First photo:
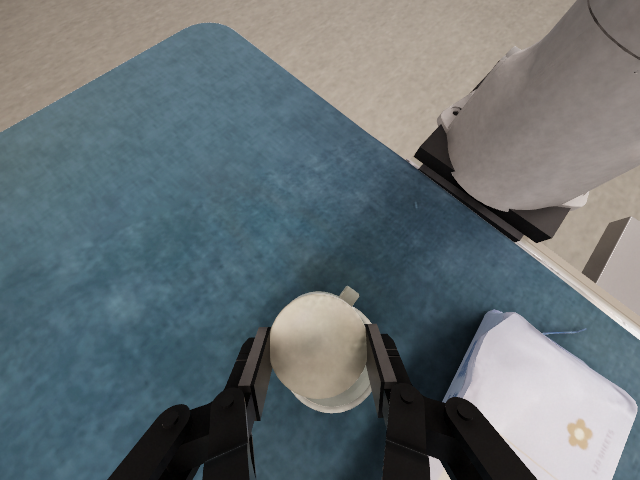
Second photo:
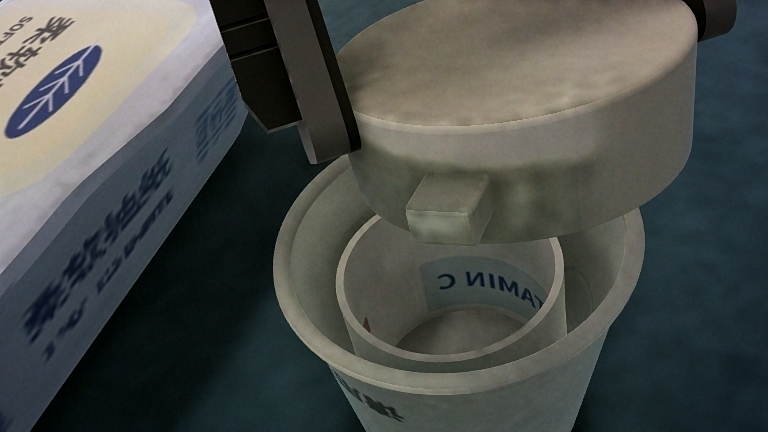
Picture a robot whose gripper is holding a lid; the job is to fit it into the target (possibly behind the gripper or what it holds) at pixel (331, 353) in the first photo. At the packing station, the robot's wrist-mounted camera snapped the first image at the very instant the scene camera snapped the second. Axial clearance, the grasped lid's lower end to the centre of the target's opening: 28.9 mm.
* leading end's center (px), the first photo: [318, 334]
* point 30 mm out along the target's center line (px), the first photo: [334, 362]
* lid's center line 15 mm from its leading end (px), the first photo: [318, 343]
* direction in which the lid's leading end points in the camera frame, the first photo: [0.01, 0.10, 0.99]
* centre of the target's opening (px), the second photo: [451, 229]
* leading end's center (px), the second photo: [517, 147]
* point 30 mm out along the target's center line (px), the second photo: [430, 109]
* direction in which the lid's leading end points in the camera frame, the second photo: [0.20, 0.82, 0.53]
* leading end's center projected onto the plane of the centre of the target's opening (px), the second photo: [526, 265]
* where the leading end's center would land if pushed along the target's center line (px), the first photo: [318, 331]

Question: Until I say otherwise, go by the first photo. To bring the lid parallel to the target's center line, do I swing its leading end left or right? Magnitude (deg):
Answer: left, 1°

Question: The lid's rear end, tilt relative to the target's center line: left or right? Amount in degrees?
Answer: left, 1°

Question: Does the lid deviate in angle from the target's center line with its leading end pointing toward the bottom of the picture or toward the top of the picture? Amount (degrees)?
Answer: up, 12°

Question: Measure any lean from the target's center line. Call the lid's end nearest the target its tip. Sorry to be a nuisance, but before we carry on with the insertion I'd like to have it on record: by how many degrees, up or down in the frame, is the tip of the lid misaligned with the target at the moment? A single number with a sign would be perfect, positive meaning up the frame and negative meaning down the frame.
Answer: +12°

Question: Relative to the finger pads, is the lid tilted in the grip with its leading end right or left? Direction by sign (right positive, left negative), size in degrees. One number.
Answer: 0

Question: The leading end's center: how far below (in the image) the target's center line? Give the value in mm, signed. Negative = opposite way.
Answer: -15.2

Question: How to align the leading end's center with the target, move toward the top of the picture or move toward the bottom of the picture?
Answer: down

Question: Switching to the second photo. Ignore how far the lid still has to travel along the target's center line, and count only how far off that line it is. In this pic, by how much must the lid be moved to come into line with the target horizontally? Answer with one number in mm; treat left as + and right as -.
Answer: +13.4 mm

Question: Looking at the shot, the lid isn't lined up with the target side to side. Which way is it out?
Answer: Right

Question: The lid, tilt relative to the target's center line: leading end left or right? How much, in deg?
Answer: right, 2°

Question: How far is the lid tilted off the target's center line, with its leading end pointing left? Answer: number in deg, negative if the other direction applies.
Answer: -2
